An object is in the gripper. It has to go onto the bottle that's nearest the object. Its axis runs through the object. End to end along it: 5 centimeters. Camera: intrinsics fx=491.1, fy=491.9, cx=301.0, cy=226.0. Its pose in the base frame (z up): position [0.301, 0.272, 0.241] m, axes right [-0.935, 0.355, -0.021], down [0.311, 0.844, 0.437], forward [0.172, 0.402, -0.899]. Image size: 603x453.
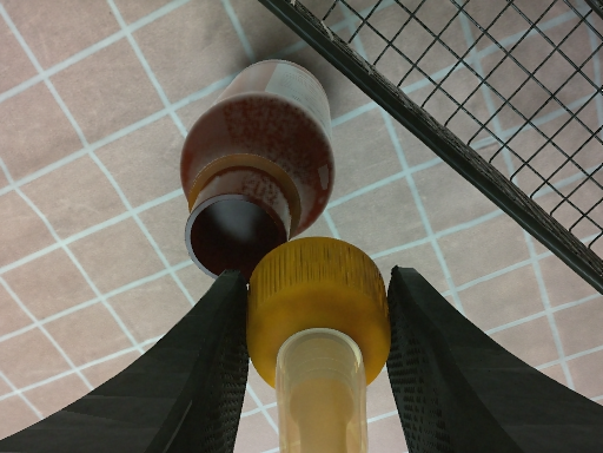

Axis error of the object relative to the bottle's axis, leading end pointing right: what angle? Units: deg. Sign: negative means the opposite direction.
-1
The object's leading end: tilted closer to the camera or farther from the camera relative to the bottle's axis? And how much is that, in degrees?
1 degree closer
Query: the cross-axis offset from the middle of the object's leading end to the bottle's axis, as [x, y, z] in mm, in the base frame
[13.5, -18.2, 0.0]
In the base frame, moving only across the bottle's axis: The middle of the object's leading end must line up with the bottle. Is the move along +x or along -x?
+x
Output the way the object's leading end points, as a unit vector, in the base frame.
[0.00, -0.03, -1.00]
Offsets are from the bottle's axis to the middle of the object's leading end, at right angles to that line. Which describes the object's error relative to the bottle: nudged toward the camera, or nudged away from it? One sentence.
It's nudged away from the camera.
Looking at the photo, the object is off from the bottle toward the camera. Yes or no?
No
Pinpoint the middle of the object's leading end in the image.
x=316, y=295
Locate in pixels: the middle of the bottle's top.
x=235, y=241
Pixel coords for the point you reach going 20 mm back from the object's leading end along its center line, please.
x=318, y=353
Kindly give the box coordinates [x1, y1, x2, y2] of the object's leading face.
[248, 235, 384, 348]
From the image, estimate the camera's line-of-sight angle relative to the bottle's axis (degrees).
29
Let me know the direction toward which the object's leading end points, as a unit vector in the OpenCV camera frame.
[0.01, -0.46, 0.89]
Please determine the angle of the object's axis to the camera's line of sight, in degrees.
35
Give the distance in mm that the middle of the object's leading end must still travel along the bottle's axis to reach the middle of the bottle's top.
4 mm
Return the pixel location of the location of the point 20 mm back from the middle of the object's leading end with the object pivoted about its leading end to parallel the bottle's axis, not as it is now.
x=317, y=351
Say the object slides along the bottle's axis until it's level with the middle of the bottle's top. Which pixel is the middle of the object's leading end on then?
x=316, y=286
